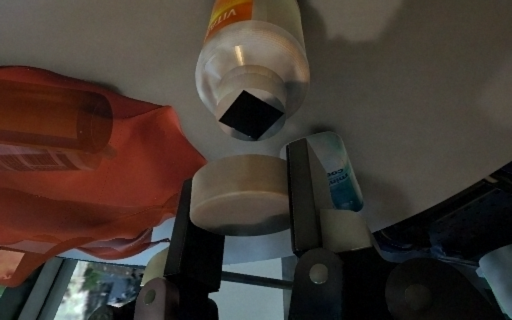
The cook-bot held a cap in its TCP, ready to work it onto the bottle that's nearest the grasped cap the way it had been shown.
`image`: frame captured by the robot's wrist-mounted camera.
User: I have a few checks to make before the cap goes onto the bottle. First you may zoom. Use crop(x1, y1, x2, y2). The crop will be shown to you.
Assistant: crop(200, 50, 410, 260)
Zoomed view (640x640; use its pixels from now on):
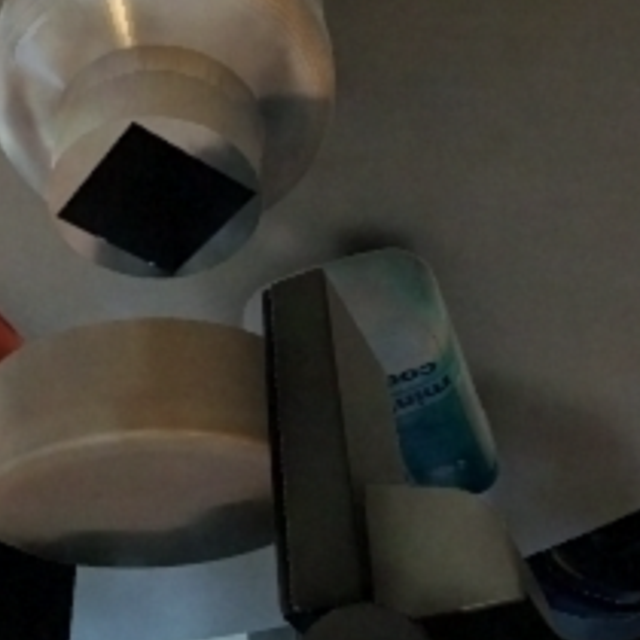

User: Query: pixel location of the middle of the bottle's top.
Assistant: x=154, y=205

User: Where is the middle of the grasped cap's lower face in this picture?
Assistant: x=146, y=410

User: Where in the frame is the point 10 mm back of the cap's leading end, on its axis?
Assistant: x=149, y=490

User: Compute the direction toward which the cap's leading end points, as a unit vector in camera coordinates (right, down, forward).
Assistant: [-0.05, -0.84, 0.54]

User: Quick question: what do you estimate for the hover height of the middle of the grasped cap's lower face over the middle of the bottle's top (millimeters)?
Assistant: 35.6

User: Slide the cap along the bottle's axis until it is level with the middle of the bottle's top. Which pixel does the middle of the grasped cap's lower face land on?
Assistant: x=157, y=205

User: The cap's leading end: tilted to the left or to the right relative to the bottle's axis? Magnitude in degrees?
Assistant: 5° left

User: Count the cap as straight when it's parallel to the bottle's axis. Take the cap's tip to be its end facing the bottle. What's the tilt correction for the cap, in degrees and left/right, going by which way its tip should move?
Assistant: 5° right

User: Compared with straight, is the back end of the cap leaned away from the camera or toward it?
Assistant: Away from the camera

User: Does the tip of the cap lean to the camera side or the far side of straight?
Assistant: It leans to the camera side, by 7°.
